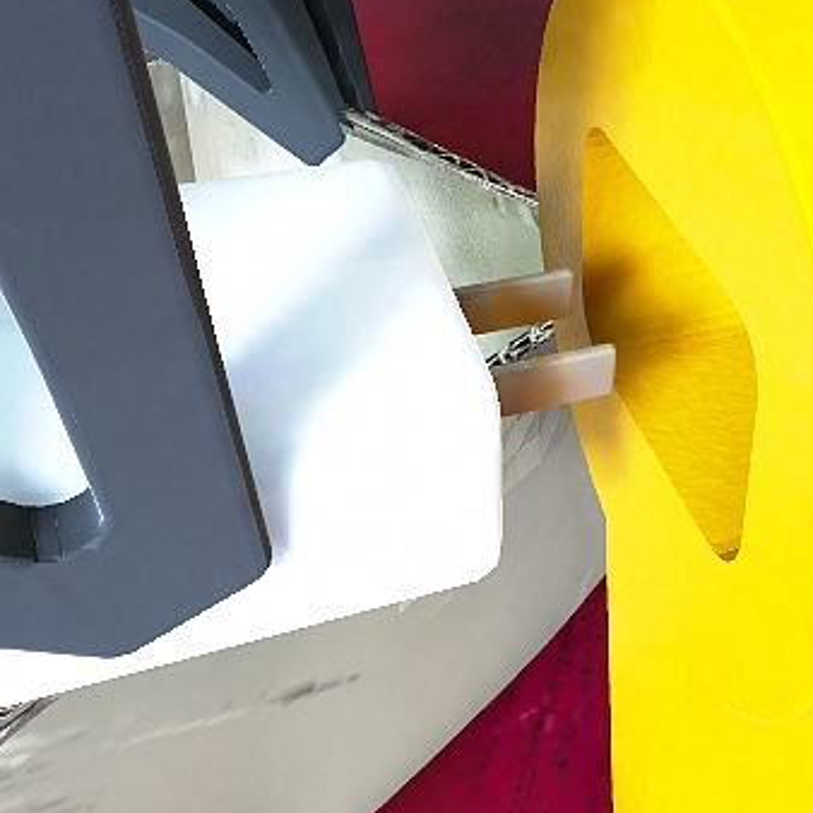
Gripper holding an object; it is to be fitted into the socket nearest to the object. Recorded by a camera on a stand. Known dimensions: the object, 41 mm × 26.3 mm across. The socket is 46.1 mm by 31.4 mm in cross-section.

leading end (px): (592, 329)
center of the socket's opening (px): (656, 336)
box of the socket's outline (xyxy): [581, 105, 764, 590]
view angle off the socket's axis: 71°
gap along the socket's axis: 7.1 mm
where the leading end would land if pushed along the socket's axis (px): (656, 316)
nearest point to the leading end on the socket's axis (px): (593, 349)
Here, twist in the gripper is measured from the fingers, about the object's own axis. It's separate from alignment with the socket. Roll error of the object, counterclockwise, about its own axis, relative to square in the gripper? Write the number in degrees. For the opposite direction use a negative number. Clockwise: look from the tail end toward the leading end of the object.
-1
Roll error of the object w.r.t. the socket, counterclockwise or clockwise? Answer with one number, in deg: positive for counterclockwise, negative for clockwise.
-4
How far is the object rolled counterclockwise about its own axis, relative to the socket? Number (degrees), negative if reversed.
-4
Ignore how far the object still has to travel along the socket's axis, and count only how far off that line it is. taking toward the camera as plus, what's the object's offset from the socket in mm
+1.4 mm
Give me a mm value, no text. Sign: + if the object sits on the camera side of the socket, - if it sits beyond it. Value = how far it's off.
1.4
